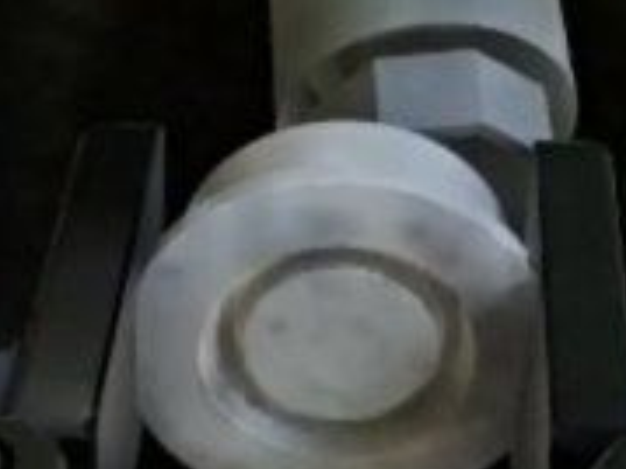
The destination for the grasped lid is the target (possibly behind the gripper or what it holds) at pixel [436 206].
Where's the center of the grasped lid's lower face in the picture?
[345, 253]
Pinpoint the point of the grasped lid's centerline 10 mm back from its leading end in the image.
[340, 335]
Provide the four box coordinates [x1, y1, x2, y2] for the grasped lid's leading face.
[179, 119, 509, 378]
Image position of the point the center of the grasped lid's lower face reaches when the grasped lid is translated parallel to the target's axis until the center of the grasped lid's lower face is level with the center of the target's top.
[341, 195]
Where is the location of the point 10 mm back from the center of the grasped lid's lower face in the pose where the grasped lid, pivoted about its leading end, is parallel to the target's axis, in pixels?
[352, 354]
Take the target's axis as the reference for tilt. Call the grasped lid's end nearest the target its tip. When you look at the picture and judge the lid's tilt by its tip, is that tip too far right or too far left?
The tip is too far right.
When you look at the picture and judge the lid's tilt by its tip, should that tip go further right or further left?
The tip should go further left.
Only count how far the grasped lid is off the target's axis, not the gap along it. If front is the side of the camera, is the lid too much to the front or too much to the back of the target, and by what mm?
Too much to the front, 3.0 mm.
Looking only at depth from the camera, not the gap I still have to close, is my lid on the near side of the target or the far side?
It's on the near side.
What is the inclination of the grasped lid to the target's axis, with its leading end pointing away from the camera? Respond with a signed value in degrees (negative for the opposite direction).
+14
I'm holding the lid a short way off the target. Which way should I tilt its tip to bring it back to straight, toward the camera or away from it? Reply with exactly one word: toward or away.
toward
